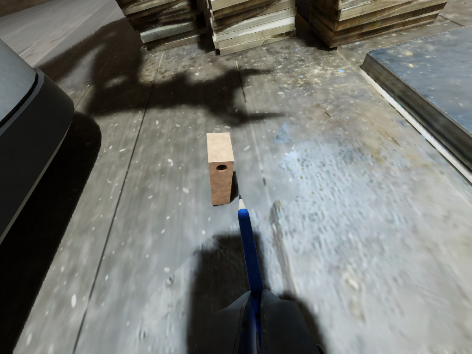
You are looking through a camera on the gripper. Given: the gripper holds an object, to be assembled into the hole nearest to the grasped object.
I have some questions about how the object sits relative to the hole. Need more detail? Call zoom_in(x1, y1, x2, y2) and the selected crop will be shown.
zoom_in(200, 140, 300, 240)
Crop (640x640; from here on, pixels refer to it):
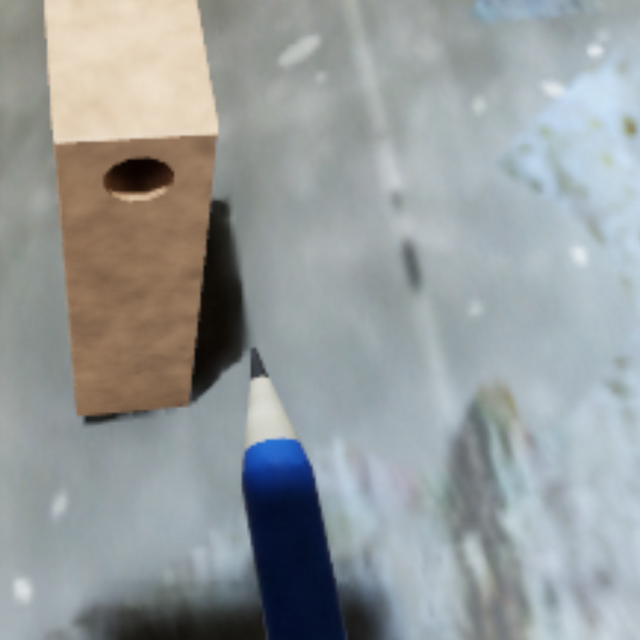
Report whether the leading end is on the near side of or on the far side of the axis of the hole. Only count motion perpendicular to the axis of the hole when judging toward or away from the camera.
Far side
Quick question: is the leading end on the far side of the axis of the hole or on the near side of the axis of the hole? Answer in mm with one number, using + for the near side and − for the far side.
-2
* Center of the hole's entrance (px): (138, 179)
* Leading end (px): (253, 348)
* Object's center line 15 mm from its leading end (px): (277, 477)
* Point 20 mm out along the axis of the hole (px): (155, 323)
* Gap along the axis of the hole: 24 mm
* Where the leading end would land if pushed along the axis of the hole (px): (224, 175)
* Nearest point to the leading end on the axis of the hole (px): (159, 356)
